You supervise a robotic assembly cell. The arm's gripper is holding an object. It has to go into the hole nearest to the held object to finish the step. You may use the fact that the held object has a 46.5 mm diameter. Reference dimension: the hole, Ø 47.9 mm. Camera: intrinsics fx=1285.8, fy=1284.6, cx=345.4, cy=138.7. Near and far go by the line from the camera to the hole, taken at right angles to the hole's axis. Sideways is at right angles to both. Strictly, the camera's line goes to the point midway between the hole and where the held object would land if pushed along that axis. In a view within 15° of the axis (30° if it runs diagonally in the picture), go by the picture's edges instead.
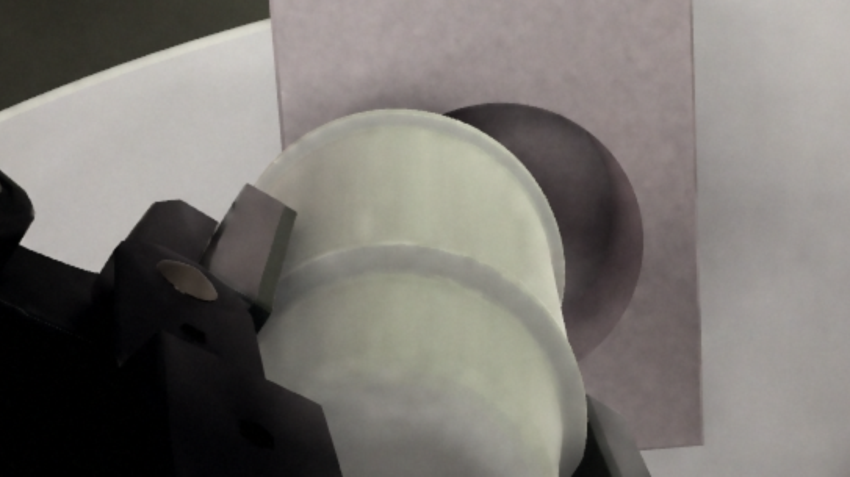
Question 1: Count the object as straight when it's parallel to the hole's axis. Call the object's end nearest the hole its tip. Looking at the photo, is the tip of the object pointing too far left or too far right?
It's pointing too far right.
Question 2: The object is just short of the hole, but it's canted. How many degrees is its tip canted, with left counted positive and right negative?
-4°
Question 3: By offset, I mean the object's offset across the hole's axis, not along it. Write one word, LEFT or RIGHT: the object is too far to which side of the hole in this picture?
LEFT
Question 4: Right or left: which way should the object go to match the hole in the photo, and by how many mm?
Right, 15.4 mm
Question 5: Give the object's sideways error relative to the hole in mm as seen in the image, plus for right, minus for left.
-15.4 mm
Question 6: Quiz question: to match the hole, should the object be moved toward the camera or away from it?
Away from it
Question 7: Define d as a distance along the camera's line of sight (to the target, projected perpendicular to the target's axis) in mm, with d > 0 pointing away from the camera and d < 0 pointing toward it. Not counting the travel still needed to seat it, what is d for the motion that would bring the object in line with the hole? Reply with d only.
11.1
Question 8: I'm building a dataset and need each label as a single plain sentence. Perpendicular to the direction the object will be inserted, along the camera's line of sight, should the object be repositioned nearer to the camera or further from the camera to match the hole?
It should be repositioned further from the camera.
